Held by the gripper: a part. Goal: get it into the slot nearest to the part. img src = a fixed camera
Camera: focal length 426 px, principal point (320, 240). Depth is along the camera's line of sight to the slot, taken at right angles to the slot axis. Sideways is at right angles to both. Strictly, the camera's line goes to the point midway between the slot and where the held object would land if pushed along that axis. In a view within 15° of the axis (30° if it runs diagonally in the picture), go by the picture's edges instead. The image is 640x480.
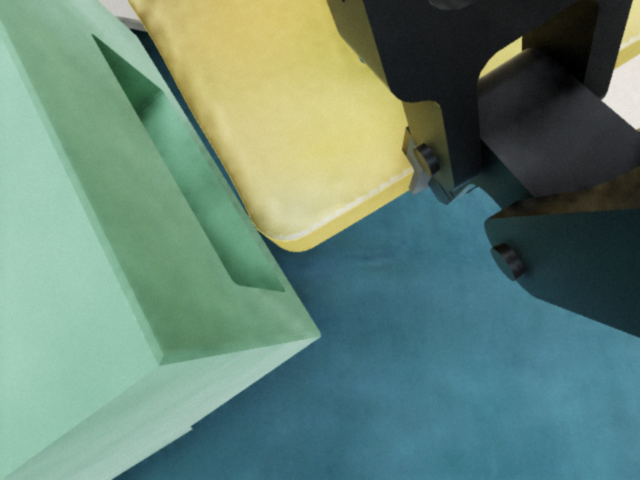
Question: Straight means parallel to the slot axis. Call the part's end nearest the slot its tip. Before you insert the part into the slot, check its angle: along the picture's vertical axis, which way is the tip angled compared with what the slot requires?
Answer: Up
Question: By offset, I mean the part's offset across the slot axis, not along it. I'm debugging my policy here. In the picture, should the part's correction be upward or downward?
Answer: Downward
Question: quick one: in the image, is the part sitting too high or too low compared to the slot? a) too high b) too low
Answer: a
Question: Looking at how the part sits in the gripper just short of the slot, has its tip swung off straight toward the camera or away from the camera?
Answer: Its tip has swung 6° toward the camera.
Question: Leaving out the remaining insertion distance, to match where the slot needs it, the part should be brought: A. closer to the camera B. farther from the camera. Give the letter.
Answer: B
